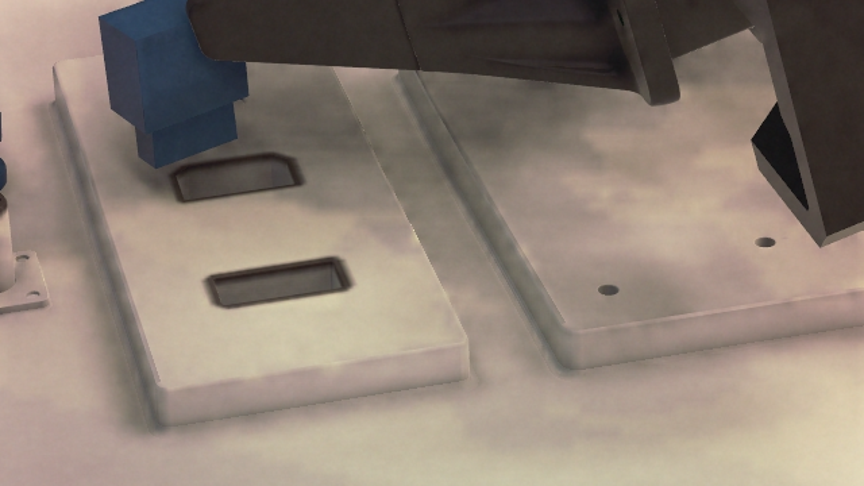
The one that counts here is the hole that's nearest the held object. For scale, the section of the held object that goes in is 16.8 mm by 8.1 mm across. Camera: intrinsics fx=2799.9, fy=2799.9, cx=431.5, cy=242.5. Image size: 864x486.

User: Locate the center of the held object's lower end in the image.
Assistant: (185, 145)

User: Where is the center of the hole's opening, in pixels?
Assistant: (234, 175)

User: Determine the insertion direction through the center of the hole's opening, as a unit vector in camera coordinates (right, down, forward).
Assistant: [0.02, 0.86, 0.51]

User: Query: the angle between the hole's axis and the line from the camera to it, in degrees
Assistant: 61 degrees

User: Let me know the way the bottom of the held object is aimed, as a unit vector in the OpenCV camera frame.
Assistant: [0.05, 0.86, 0.51]

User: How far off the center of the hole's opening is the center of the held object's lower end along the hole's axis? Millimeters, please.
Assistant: 7.2 mm

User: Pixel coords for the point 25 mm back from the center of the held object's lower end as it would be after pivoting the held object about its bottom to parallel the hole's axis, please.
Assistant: (175, 14)

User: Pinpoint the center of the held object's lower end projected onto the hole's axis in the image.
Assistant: (232, 139)

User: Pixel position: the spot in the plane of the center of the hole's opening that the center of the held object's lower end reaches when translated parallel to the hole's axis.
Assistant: (187, 182)

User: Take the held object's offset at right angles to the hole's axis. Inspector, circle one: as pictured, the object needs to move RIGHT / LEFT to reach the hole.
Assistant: Right

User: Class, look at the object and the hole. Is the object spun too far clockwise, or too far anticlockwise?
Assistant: anticlockwise

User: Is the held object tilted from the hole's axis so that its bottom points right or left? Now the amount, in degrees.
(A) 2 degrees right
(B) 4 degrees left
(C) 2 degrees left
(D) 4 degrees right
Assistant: A

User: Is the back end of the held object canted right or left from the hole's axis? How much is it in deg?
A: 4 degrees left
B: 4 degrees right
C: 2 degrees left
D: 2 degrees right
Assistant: C

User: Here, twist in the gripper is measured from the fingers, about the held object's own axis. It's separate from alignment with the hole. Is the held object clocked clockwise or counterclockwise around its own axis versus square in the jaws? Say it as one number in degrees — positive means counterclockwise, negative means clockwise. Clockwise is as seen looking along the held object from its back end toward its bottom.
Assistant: 21

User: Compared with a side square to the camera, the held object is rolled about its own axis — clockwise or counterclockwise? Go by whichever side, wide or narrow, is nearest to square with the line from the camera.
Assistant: counterclockwise

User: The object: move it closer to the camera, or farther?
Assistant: Farther

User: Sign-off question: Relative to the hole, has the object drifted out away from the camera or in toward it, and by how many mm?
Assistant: In toward the camera, 1.2 mm
